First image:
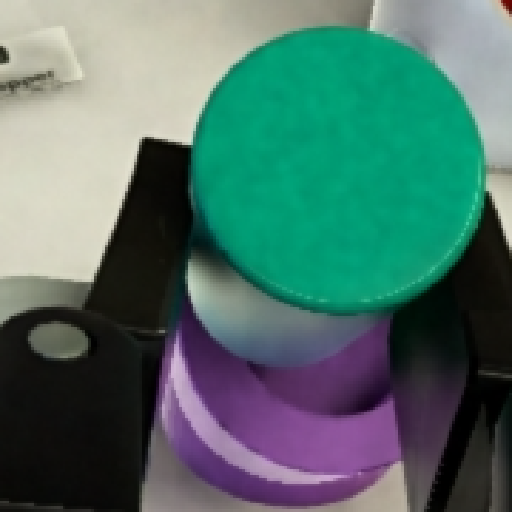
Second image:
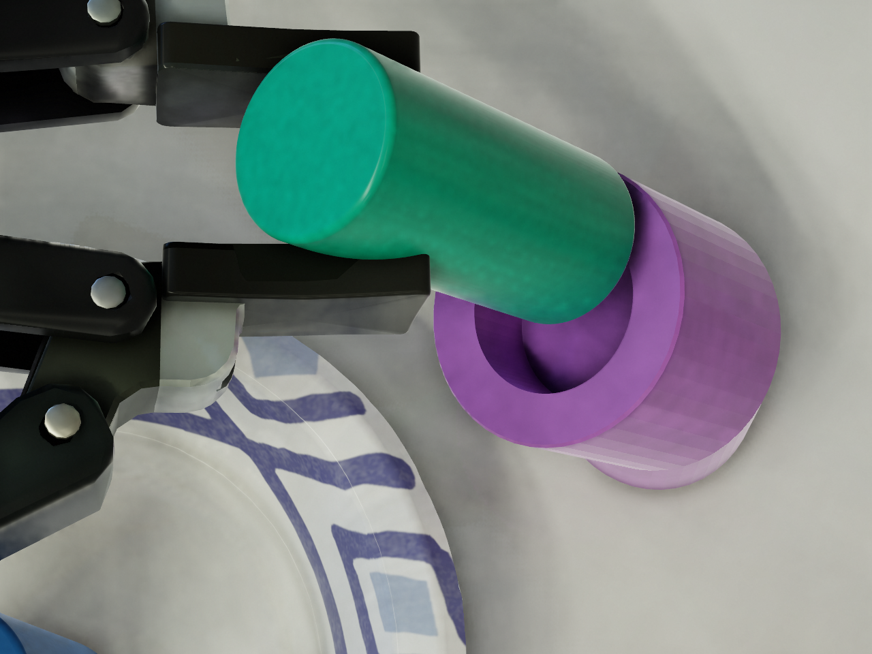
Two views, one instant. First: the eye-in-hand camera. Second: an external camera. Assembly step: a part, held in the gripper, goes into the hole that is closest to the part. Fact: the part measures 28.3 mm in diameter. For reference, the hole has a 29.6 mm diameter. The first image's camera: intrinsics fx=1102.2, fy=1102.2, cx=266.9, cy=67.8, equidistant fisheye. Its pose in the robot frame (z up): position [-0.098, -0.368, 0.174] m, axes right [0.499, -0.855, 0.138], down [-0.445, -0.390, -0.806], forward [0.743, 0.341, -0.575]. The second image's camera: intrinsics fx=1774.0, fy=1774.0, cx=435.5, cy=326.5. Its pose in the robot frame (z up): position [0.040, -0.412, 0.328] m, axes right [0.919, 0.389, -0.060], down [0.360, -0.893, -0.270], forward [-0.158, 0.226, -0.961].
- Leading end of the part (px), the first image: [283, 272]
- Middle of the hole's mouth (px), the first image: [335, 318]
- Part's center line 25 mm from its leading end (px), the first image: [301, 238]
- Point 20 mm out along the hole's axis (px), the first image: [361, 290]
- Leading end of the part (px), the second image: [561, 238]
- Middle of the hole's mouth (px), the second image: [551, 302]
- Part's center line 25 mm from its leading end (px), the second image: [468, 201]
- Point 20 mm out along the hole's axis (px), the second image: [484, 279]
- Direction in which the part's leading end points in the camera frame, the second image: [0.61, 0.18, 0.77]
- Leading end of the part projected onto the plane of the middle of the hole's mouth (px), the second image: [572, 242]
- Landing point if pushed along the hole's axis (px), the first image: [280, 277]
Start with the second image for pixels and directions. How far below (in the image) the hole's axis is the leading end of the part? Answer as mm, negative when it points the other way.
-10
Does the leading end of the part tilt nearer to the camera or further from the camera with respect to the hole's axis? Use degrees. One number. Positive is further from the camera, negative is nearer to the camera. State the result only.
-4
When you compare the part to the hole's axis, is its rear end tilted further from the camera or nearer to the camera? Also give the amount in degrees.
Further, 4°
